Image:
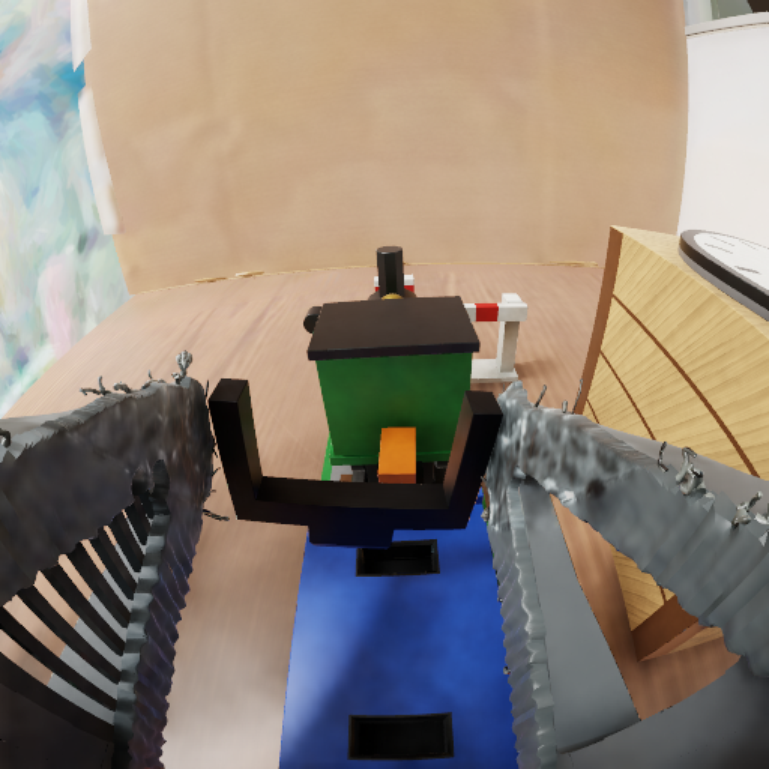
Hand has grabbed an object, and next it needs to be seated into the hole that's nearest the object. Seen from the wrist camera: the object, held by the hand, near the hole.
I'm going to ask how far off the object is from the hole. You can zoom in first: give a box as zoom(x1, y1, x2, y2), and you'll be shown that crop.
zoom(210, 370, 510, 670)
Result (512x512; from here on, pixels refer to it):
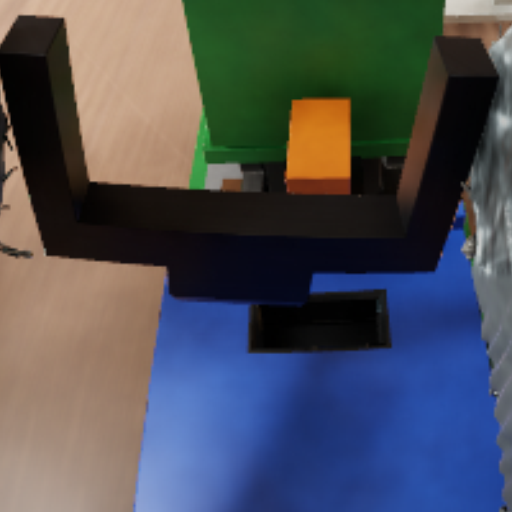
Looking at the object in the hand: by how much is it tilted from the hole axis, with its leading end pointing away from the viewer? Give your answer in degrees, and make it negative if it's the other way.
-3
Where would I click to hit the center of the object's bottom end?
x=239, y=287
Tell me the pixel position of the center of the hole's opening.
x=318, y=321
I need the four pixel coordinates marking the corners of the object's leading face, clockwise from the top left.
x=176, y=264, x=304, y=269, x=305, y=308, x=172, y=303
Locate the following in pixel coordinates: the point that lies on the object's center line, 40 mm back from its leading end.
x=247, y=67
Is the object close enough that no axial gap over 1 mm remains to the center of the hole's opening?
no
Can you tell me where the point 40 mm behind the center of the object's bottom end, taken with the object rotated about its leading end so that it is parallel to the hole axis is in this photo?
x=193, y=83
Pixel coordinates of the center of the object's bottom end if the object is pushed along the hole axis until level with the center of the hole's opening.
x=253, y=340
